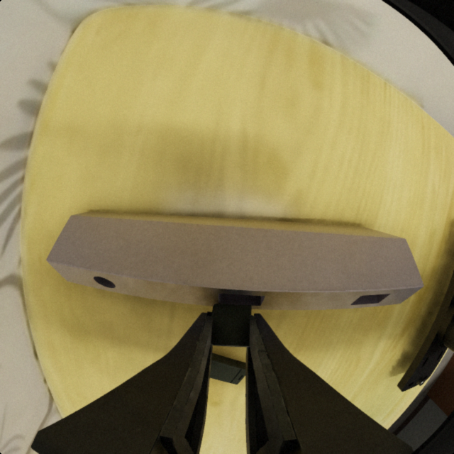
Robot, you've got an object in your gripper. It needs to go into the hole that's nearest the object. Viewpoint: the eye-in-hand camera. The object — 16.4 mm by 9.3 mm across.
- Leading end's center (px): (232, 306)
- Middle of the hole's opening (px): (240, 300)
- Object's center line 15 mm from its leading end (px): (230, 340)
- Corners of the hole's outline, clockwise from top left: (218, 293), (265, 296), (260, 305), (218, 303)
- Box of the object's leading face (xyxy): [213, 302, 251, 309]
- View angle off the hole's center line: 68°
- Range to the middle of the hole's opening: 9.3 cm
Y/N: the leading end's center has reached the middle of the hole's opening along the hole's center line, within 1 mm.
Yes
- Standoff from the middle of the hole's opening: 0.8 mm
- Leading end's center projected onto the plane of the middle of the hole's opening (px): (232, 304)
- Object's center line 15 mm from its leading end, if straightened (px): (229, 339)
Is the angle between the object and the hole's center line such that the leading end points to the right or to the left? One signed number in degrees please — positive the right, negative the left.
-1
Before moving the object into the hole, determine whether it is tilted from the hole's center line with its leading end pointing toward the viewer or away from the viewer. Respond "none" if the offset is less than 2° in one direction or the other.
Toward
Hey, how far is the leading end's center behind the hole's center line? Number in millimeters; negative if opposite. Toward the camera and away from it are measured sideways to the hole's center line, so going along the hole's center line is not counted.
6.4
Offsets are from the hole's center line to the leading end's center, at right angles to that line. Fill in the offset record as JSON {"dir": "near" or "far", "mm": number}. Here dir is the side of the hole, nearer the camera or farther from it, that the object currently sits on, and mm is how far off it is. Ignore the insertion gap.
{"dir": "far", "mm": 6.4}
